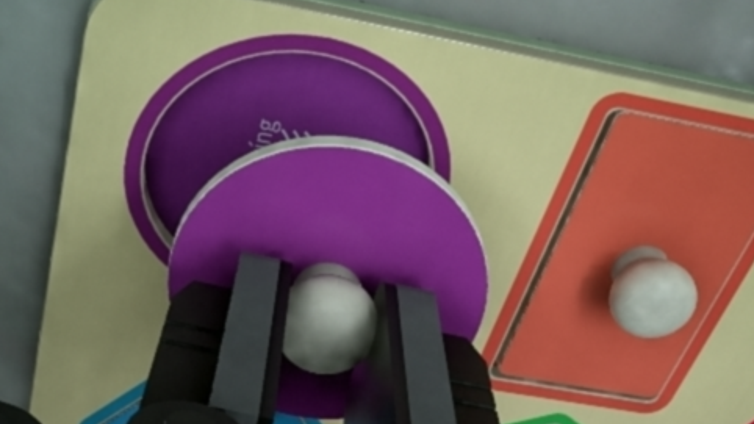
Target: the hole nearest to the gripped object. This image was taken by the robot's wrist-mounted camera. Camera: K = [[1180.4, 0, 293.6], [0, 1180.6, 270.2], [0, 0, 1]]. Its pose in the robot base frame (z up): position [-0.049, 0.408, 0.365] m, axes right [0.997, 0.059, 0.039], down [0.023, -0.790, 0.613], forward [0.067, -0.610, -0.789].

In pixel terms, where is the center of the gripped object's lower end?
x=327, y=279
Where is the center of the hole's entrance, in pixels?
x=287, y=183
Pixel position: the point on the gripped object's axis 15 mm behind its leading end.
x=325, y=342
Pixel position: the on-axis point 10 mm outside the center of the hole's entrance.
x=290, y=221
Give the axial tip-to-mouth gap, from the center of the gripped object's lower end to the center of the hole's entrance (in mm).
24 mm
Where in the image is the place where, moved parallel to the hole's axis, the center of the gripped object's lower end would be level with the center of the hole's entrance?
x=317, y=181
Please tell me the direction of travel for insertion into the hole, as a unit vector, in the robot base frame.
[0.00, 0.00, -1.00]
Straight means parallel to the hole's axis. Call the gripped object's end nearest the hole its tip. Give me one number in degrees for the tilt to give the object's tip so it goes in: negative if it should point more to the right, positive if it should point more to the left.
+4°
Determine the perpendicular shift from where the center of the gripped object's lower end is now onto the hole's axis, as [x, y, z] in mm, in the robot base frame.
[-4.5, -0.5, 0.0]
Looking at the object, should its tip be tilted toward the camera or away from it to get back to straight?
toward
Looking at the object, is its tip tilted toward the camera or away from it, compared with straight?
away
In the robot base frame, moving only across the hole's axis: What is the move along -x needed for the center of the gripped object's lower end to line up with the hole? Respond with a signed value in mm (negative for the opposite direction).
4
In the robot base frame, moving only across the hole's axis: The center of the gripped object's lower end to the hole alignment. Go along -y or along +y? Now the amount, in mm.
-y, 1 mm
